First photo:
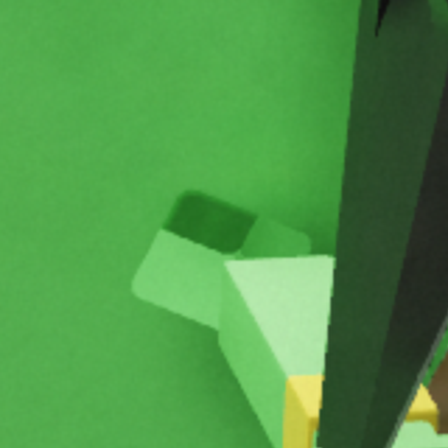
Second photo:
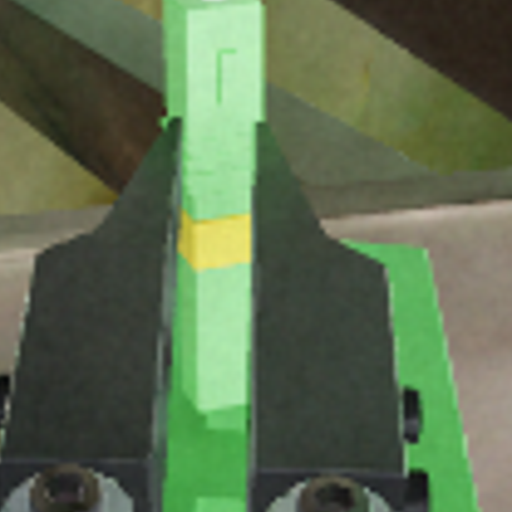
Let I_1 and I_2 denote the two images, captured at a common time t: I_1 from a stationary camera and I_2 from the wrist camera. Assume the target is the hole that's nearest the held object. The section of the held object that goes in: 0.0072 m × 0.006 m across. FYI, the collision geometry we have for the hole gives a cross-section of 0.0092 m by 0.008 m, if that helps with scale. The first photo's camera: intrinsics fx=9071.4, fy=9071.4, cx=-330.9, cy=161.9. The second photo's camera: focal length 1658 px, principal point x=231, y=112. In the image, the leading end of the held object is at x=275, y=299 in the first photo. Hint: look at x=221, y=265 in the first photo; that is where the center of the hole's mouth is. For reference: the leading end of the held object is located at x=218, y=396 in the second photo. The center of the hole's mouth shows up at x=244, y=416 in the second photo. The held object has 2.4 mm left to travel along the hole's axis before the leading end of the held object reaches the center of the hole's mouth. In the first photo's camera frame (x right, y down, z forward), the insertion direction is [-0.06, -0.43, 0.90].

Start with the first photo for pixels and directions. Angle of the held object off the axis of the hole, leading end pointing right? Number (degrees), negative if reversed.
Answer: -6

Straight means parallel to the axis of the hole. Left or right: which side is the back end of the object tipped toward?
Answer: Right

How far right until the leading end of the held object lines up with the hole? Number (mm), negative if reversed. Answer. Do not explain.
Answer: -2.6

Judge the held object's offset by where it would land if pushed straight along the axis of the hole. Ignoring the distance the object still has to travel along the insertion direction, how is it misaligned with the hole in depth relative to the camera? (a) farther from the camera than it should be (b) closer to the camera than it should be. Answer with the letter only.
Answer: a

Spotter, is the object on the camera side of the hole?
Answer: No

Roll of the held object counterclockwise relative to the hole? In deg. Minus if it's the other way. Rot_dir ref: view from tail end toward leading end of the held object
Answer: 24

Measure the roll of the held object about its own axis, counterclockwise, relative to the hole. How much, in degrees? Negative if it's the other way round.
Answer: 24

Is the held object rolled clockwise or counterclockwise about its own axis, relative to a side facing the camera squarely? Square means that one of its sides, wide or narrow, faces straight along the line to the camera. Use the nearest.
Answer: Clockwise

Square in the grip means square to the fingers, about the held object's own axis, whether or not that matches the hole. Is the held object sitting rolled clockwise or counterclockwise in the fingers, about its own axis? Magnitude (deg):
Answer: 22° counterclockwise
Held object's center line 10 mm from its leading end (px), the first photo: x=312, y=366
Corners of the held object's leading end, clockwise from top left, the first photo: x=219, y=257, x=334, y=251, x=330, y=341, x=215, y=347
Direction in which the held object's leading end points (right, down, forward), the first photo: [-0.16, -0.39, 0.91]
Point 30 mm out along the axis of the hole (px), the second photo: x=263, y=180
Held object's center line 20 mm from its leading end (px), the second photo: x=216, y=245
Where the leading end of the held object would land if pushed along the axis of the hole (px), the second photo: x=216, y=414
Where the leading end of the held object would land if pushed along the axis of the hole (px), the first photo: x=270, y=282

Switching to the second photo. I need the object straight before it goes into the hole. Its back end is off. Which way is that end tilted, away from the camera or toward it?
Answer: Toward the camera.

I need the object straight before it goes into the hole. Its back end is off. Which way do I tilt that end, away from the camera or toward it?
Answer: Away from the camera.
